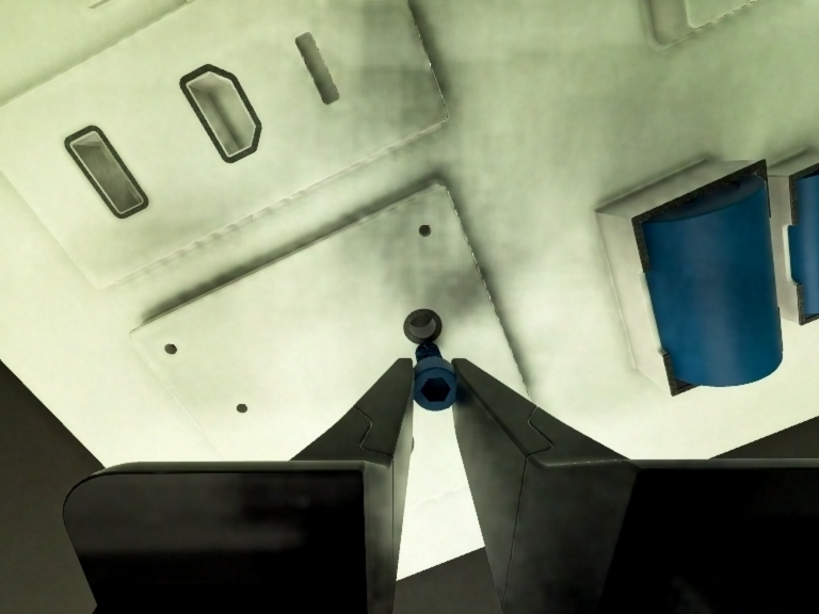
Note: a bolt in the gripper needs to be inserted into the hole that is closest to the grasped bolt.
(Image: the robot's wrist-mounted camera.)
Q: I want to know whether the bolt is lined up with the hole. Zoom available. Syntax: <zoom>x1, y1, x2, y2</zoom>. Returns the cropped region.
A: <zoom>350, 260, 490, 400</zoom>
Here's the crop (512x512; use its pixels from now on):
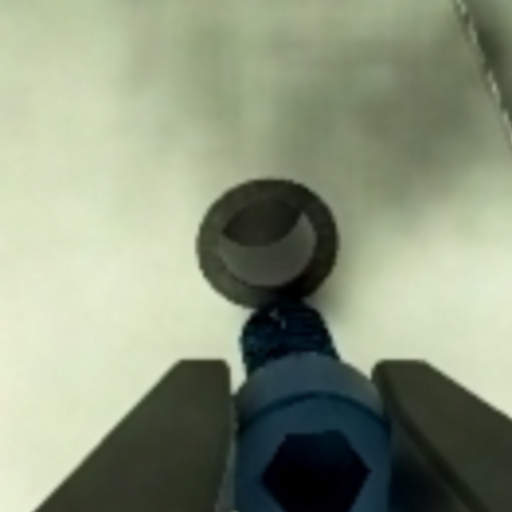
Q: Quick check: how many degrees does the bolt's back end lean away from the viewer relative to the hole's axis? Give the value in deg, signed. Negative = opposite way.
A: -8
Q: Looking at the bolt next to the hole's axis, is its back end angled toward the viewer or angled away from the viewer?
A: Toward
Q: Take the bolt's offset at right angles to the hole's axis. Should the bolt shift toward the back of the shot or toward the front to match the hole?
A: Toward the front
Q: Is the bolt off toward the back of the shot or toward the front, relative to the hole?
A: Toward the back
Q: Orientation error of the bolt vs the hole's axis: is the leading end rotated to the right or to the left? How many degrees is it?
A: 1° right
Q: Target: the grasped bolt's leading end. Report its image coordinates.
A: [284, 340]
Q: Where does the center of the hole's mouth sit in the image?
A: [267, 245]
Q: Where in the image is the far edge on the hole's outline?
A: [279, 288]
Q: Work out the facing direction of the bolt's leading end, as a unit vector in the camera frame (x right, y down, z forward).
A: [-0.02, -0.21, 0.98]
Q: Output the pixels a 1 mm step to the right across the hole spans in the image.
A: 11.0
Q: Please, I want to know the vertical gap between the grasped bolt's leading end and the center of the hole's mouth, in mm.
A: 2.1
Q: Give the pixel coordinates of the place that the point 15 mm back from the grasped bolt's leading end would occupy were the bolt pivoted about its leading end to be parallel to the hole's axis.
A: [306, 423]
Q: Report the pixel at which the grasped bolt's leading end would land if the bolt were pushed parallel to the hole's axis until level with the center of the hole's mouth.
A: [281, 329]
